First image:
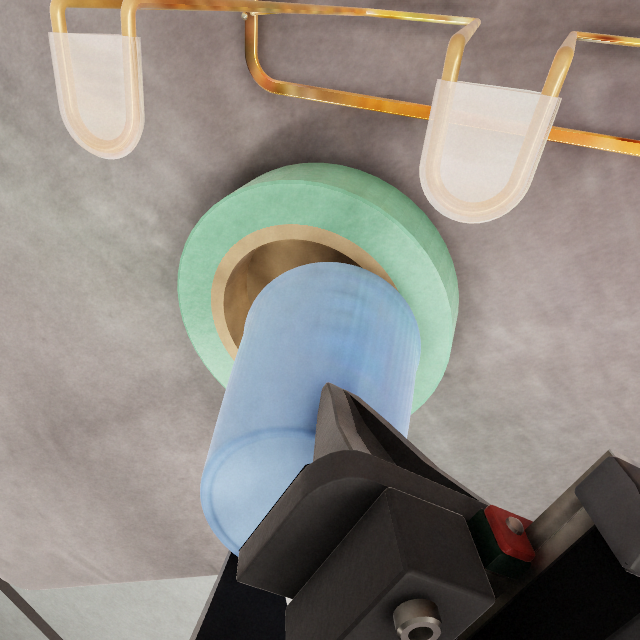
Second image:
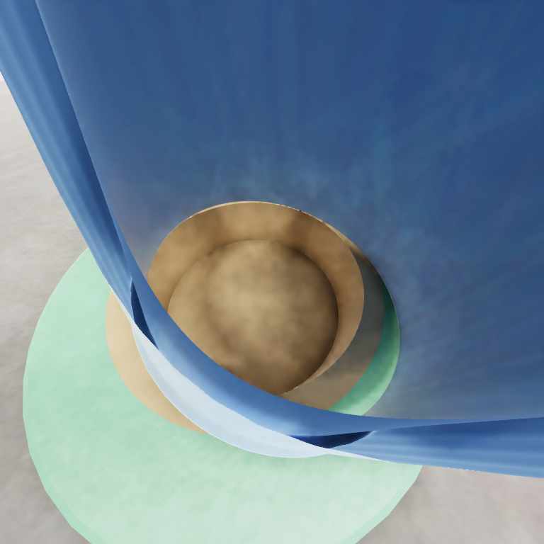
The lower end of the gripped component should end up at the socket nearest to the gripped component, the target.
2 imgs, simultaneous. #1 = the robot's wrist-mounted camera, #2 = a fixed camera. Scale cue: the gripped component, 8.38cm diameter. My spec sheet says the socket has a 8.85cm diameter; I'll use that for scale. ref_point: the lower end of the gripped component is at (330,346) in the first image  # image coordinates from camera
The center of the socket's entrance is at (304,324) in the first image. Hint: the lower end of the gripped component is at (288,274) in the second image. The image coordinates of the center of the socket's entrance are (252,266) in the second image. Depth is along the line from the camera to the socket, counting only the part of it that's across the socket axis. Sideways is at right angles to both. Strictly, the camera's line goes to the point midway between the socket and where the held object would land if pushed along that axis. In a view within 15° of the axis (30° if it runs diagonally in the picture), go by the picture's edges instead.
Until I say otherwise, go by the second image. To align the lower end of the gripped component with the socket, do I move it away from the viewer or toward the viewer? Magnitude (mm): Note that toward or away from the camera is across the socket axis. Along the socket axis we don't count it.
Away, 10.6 mm
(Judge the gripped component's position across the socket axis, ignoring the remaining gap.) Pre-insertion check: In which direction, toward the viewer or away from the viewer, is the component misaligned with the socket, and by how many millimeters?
Toward the viewer, 10.6 mm
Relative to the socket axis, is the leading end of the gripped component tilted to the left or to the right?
Left
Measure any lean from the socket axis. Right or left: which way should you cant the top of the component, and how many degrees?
Left, 13.1 degrees
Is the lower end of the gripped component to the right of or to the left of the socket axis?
Right
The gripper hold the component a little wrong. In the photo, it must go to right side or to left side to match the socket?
Left side
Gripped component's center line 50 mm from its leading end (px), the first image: (318,403)
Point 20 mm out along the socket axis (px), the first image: (290,345)
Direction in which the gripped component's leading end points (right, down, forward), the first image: [0.12, -0.39, 0.91]
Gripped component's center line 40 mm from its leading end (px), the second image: (373,126)
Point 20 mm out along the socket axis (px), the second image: (248,227)
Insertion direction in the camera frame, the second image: [-0.04, 0.58, 0.81]
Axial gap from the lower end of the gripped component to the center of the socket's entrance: 10.0 mm
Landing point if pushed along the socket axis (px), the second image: (285,289)
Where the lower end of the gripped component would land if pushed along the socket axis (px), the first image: (336,336)
